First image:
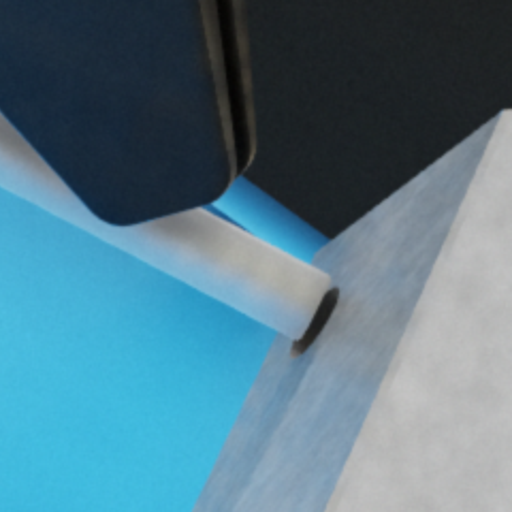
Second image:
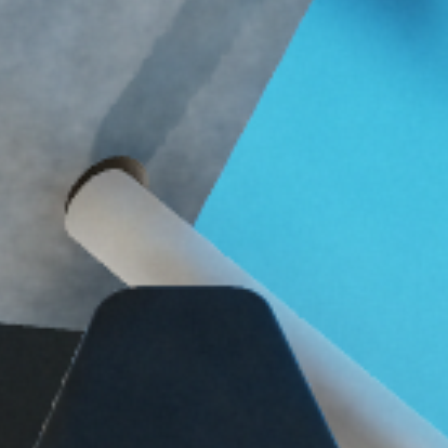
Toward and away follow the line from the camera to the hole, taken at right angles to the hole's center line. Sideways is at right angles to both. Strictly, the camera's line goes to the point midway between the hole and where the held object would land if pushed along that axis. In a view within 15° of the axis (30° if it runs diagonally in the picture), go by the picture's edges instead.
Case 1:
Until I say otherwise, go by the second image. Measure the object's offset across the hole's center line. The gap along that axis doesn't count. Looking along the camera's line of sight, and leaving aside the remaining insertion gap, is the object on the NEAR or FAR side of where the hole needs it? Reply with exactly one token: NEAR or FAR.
NEAR

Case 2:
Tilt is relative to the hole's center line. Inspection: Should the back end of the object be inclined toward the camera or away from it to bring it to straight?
The back end should be inclined 13° toward the camera.

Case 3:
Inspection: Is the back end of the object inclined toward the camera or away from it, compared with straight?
The back end is inclined 13° away from the camera.
